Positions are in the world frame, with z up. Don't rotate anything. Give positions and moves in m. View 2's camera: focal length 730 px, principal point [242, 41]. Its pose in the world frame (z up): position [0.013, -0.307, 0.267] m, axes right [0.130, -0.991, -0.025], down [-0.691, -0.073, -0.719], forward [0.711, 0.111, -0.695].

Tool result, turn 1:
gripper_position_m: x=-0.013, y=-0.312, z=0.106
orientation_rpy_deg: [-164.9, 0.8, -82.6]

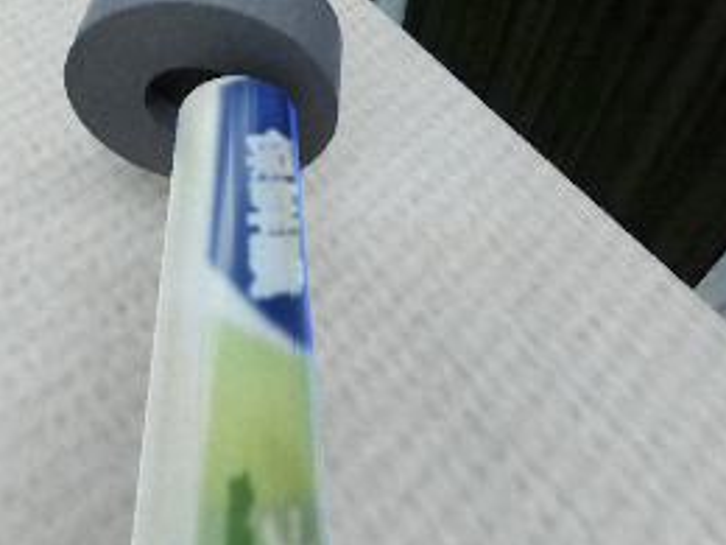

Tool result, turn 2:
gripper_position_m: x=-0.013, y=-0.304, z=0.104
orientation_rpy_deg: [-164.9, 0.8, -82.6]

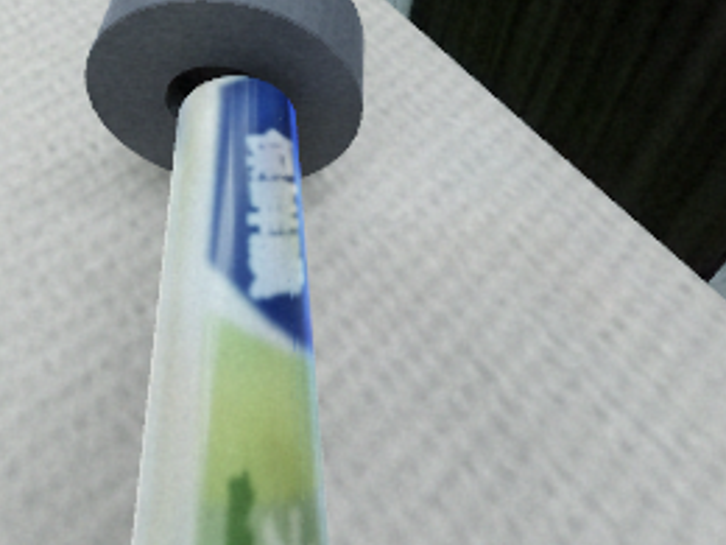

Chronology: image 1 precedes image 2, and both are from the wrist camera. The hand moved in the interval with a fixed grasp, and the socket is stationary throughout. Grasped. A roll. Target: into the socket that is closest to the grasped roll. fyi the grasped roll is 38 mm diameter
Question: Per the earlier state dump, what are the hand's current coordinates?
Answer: x=-0.013, y=-0.304, z=0.104
